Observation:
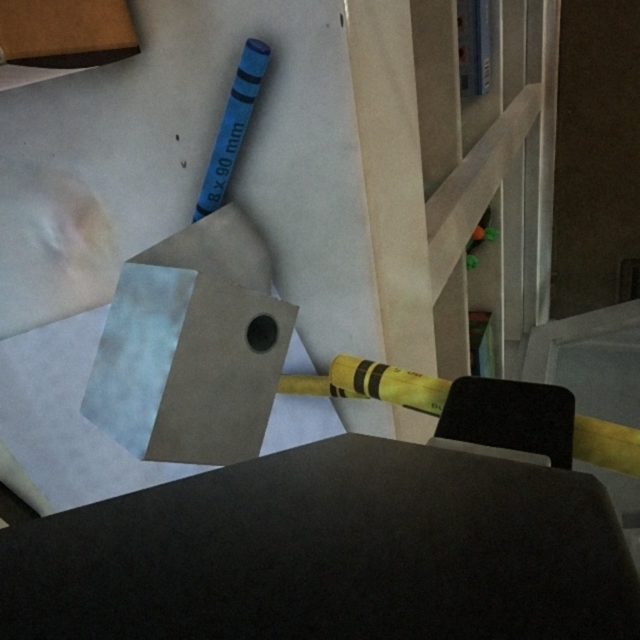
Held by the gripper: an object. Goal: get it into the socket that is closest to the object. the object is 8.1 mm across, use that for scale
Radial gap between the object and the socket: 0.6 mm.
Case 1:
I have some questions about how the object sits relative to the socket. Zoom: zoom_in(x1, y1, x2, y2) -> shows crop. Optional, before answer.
zoom_in(190, 200, 460, 470)
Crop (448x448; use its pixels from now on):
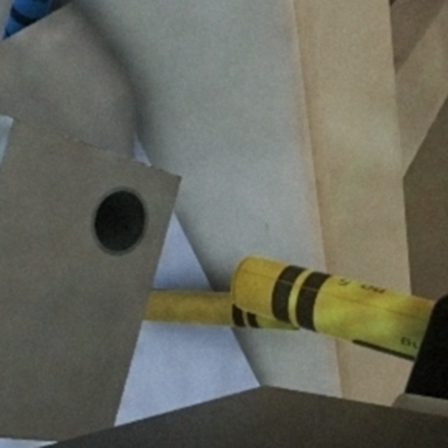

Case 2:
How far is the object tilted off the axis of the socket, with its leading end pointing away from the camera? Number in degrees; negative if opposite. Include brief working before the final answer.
If it were straight, the object would be seen about 45° from end-on
It's seen about 58° from end-on
Its back end leans 58 - 45 = 13° farther from the camera, so its leading end points closer to the camera
So: -13

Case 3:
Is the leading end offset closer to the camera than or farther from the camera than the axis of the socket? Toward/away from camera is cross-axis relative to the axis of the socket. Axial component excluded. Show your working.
Leading end at (245, 281), socket at (120, 221)
Gap along the axis ≈ 17.4 mm
Pushed straight in, it lands at (171, 260)
Its miss has a component of 59.1 px farther from the camera
Scale that way ≈ 5.06 px/mm
Offset = 59.1 / 5.06 = 11.7 mm
So: farther
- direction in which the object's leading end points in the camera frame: [-0.80, -0.18, 0.57]
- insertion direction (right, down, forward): [-0.66, -0.12, 0.74]
